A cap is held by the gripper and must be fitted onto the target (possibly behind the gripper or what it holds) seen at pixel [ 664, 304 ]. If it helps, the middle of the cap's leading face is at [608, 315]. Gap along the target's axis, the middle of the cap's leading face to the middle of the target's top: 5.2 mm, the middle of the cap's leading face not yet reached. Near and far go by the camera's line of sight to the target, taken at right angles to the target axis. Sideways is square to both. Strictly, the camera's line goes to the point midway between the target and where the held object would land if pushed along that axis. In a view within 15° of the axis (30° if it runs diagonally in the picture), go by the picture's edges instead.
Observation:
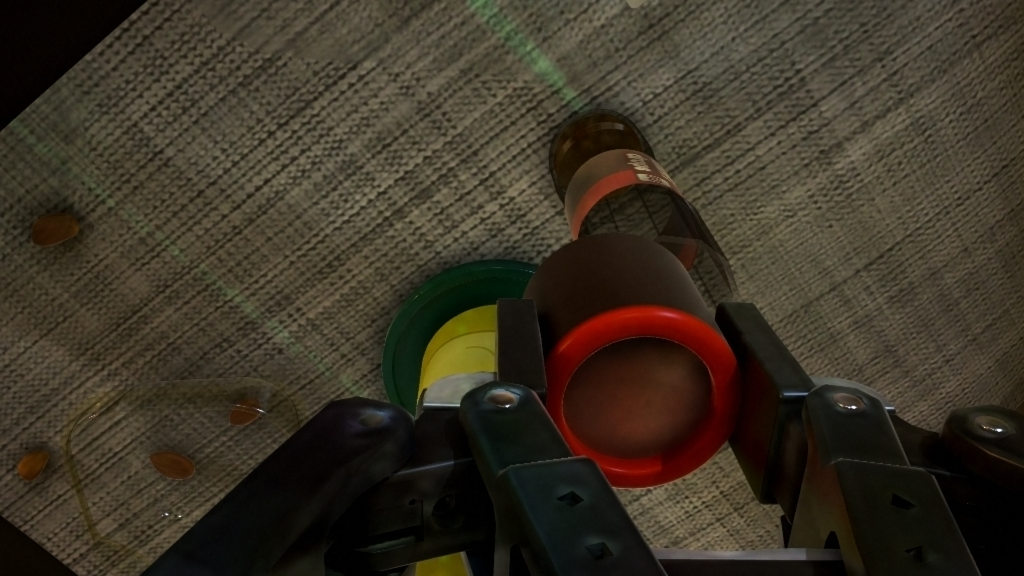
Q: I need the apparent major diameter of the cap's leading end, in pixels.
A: 178 px
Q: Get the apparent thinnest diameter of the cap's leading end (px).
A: 158 px
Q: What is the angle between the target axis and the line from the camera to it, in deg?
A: 29°
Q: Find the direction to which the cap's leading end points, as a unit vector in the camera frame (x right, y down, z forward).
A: [-0.02, -0.42, 0.91]
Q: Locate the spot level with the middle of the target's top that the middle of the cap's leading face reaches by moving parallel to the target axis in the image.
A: [605, 304]
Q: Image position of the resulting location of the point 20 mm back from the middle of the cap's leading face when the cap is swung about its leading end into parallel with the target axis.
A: [621, 362]
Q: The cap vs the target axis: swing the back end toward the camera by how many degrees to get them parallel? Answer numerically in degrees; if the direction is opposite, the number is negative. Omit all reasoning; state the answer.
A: -1
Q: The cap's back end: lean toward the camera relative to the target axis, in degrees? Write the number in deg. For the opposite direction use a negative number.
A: 1
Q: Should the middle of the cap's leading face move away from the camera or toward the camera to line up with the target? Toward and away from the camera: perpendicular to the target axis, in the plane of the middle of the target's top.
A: away
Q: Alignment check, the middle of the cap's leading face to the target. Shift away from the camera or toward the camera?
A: away
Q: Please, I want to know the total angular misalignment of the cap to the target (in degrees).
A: 1°
